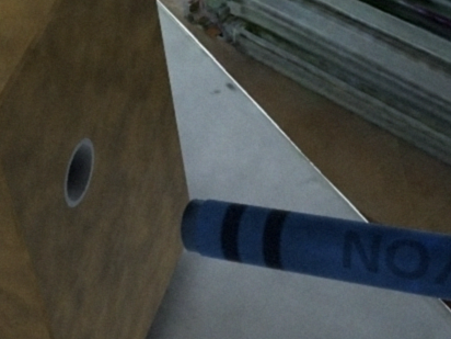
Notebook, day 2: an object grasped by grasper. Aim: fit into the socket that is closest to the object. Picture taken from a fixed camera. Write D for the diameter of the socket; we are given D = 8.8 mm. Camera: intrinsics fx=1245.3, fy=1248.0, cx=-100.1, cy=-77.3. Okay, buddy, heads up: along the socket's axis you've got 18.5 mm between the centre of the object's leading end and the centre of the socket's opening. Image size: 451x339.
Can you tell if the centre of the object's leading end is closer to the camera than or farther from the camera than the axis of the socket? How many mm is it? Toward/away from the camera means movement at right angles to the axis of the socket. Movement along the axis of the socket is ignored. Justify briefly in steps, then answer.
Leading end at (190, 225), socket at (79, 172)
Gap along the axis ≈ 18.5 mm
Pushed straight in, it lands at (70, 190)
Its miss has a component of 4.5 px closer to the camera
Scale that way ≈ 2.43 px/mm
Offset = 4.5 / 2.43 = 1.9 mm
Final answer: 1.9 mm closer
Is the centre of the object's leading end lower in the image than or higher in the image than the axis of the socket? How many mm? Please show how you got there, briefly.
Leading end at (190, 225), socket at (79, 172)
Gap along the axis ≈ 18.5 mm
Pushed straight in, it lands at (70, 190)
Its miss has a component of 19.9 px down in the image
Scale that way ≈ 6.79 px/mm
Offset = 19.9 / 6.79 = 2.9 mm
Final answer: 2.9 mm lower
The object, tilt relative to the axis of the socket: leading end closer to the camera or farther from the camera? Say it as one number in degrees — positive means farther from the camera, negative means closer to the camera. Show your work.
If it were straight, the object would be seen about 74° from end-on
It's seen about 66° from end-on
Its back end leans 74 - 66 = 8° closer to the camera, so its leading end points farther from the camera
Final answer: 8
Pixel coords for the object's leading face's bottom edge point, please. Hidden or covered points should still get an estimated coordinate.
(186, 251)
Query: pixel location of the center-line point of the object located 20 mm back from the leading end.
(332, 248)
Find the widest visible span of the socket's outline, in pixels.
59
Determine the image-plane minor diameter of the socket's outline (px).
21
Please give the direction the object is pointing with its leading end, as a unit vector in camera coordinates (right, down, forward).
[-0.79, -0.01, 0.61]
